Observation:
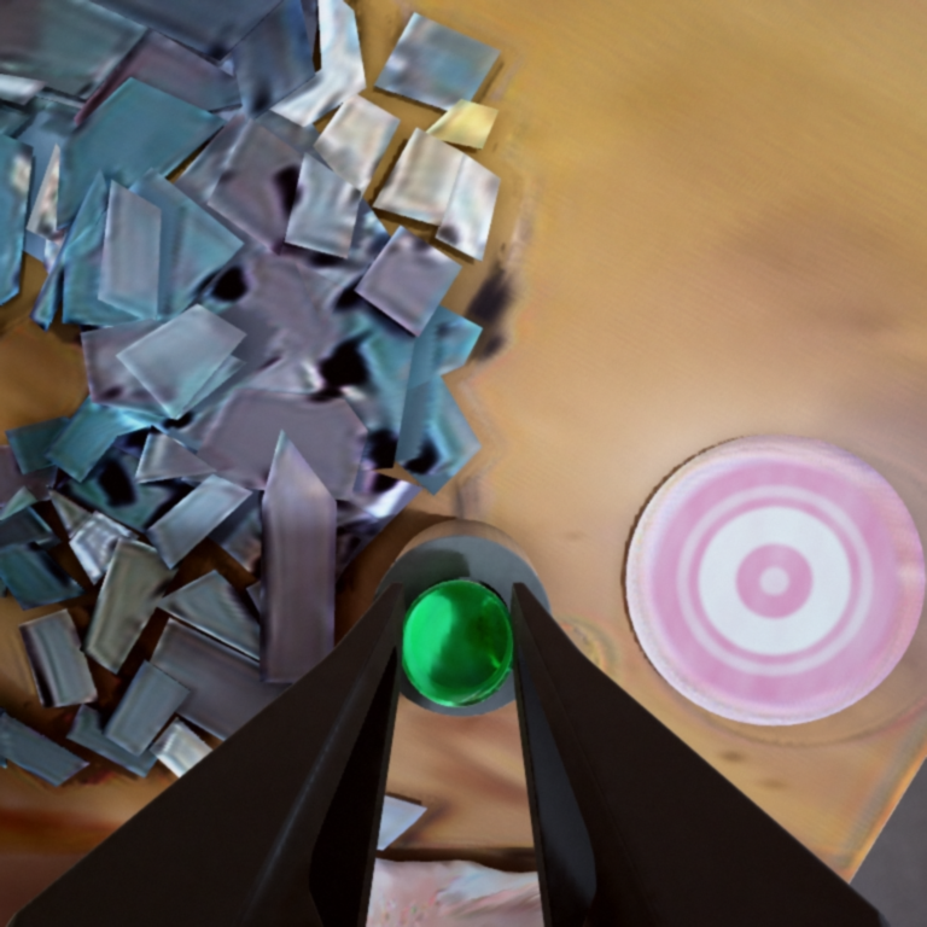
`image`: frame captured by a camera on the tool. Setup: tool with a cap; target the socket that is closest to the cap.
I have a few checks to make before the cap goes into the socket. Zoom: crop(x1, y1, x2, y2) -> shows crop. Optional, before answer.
crop(360, 510, 560, 710)
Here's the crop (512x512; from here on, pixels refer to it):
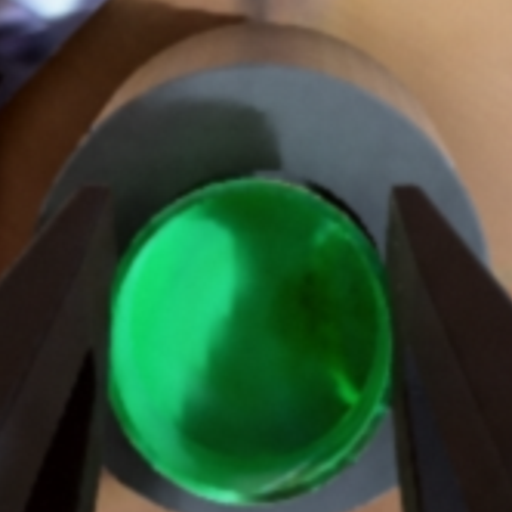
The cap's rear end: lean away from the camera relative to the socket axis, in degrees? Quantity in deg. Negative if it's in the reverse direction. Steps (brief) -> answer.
Leading end at [254, 319]
10 mm back along its center line: [250, 336]
If it were straight, that would be at [250, 363]
The difference has a component of 25.7 px nearer to the camera
At about 9.94 px/mm, that's 25.7 / 9.94 = 2.6 mm
Its rear end leans asin(2.6 / 10) = 15° that way, so its leading end points further from the camera
=> -15
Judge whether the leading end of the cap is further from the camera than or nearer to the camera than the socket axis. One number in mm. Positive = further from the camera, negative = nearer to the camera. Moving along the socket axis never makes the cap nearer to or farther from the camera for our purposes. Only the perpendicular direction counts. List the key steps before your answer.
Leading end at [254, 319], socket at [257, 299]
Gap along the axis ≈ 10.7 mm
Pushed straight in, it lands at [257, 279]
Its miss has a component of 20.4 px nearer to the camera
Scale that way ≈ 8.33 px/mm
Offset = 20.4 / 8.33 = 2.4 mm
=> -2.4
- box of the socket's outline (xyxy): [127, 169, 388, 428]
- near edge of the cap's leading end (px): [265, 178]
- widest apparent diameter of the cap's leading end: 290 px
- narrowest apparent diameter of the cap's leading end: 268 px
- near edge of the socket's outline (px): [267, 169]
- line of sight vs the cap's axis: 9°
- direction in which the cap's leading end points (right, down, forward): [0.02, 0.23, 0.97]
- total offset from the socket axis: 2.5 mm
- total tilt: 15°
